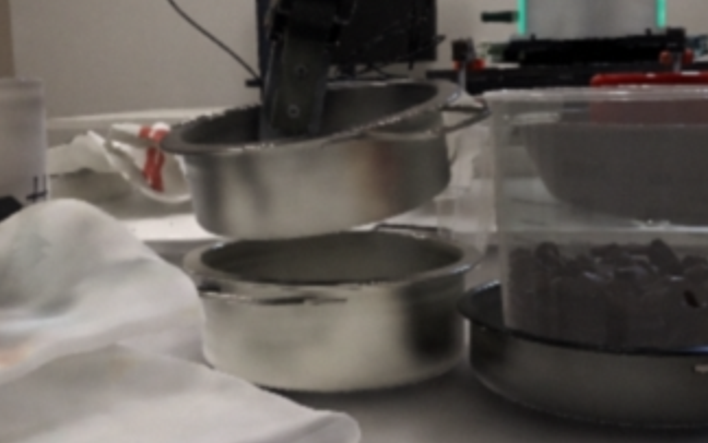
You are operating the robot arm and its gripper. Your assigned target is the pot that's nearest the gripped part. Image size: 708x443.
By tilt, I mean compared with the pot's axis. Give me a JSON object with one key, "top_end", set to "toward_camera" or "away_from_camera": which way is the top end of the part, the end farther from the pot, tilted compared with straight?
{"top_end": "toward_camera"}
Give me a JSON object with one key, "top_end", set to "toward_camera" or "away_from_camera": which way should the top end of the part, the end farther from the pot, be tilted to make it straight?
{"top_end": "away_from_camera"}
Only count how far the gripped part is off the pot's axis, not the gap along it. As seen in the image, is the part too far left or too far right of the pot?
Too far left
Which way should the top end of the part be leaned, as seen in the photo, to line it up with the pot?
Right
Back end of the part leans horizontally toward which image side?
Left
